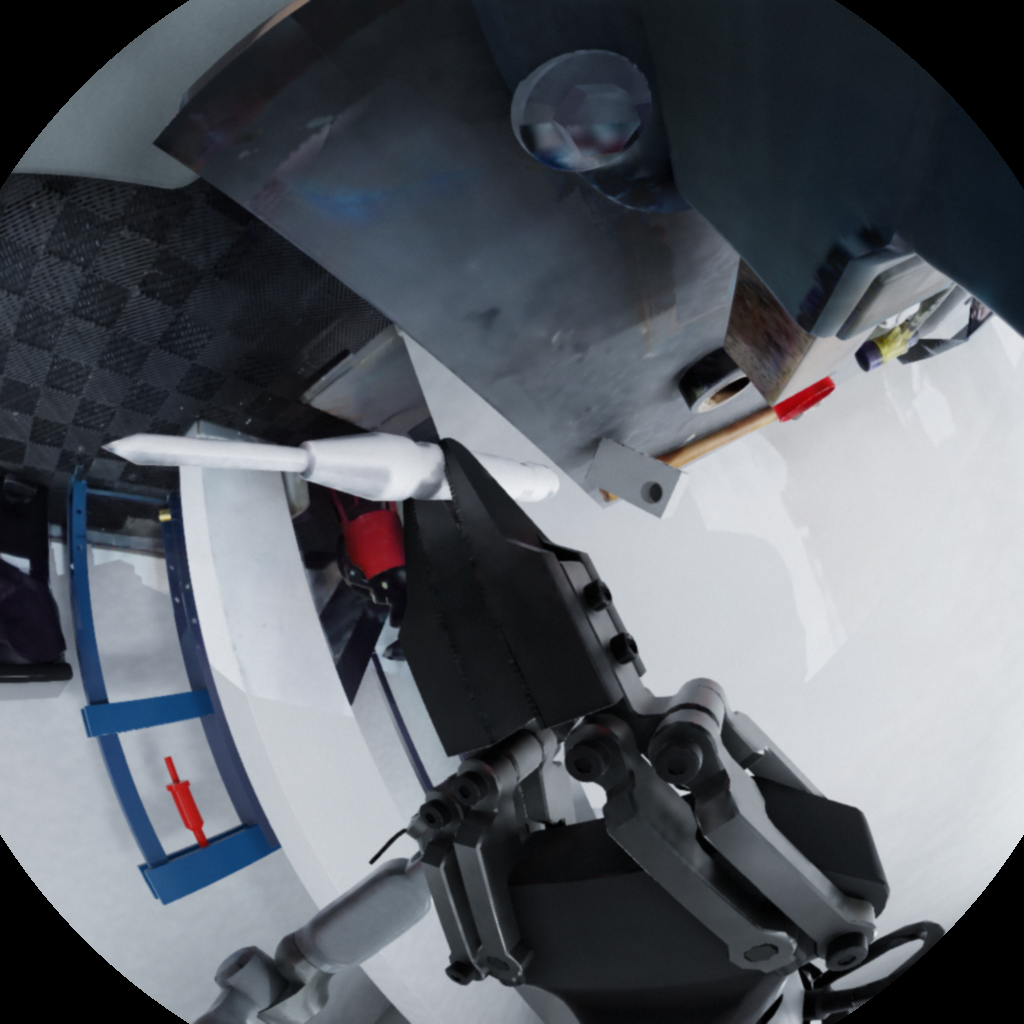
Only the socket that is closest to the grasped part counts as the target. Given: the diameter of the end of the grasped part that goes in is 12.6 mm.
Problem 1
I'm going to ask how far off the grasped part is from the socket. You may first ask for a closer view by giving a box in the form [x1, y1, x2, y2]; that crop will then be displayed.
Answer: [450, 330, 700, 580]
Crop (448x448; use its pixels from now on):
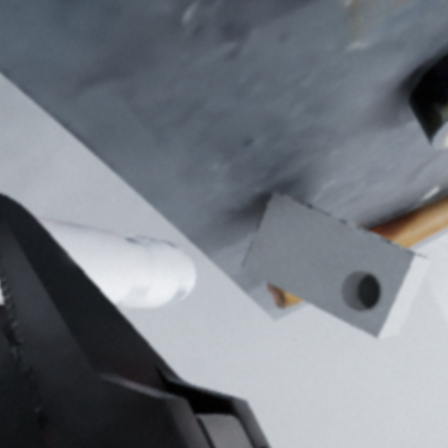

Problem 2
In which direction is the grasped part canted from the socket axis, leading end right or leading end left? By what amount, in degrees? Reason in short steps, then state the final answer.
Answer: Leading end at x=174, y=276
30 mm back along its center line: x=101, y=268
If it were straight, that would be at x=85, y=272
The difference has a component of 15.4 px right
At about 5.19 px/mm, that's 15.4 / 5.19 = 3.0 mm
Its tail end leans asin(3.0 / 30) = 6° that way, so its leading end points left
So: Left, 6 deg

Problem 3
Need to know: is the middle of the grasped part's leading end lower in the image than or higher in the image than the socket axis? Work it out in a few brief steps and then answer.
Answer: Leading end at x=174, y=276, socket at x=360, y=291
Gap along the axis ≈ 146.1 mm
Pushed straight in, it lands at x=361, y=285
Its miss has a component of 5.1 px up in the image
Scale that way ≈ 2.7 px/mm
Offset = 5.1 / 2.7 = 1.9 mm
So: Higher

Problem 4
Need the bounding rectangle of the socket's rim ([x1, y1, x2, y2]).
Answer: [341, 270, 380, 311]

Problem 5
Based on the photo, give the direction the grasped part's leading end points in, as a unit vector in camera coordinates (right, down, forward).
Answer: [0.46, -0.02, 0.89]

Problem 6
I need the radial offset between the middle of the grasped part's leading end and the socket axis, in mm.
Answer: 1.9 mm
